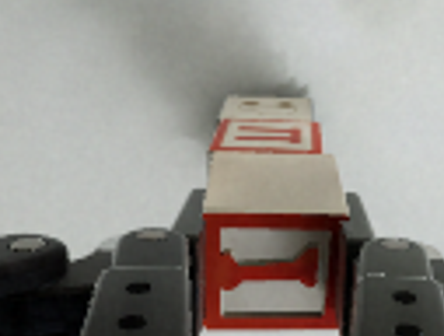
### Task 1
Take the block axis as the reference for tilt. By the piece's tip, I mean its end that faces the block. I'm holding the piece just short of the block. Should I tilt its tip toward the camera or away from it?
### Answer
Away from the camera.
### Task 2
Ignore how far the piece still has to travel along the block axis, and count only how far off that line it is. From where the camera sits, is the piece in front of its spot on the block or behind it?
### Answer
in front
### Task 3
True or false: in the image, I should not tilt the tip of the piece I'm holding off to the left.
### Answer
True
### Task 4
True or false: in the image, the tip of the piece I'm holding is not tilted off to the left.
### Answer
False
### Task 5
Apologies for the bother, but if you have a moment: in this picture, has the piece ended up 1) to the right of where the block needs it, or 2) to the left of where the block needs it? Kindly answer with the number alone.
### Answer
1
